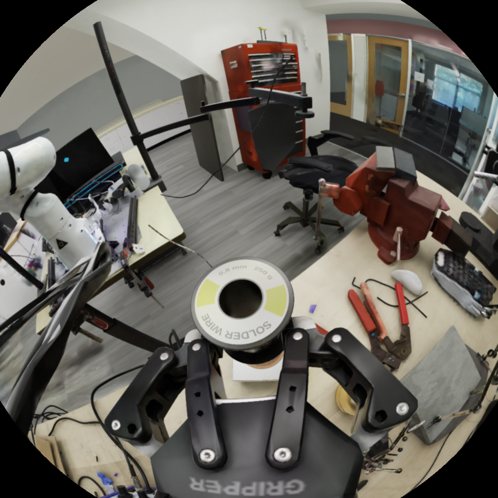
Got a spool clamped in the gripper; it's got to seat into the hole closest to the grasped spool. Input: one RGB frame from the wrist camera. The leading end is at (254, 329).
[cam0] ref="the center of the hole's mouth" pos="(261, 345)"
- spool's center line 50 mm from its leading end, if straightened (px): (242, 304)
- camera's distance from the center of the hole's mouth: 28.7 cm

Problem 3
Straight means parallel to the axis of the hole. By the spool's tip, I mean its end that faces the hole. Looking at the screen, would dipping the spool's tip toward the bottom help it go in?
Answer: No

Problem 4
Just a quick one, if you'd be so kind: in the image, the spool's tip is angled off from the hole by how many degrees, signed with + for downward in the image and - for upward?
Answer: +1.7°
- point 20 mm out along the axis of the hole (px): (260, 343)
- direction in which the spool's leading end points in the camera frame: [0.14, 0.64, 0.76]

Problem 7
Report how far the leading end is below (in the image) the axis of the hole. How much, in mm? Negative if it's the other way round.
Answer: 12.3

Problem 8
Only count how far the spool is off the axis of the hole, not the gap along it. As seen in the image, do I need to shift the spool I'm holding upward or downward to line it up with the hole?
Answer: upward
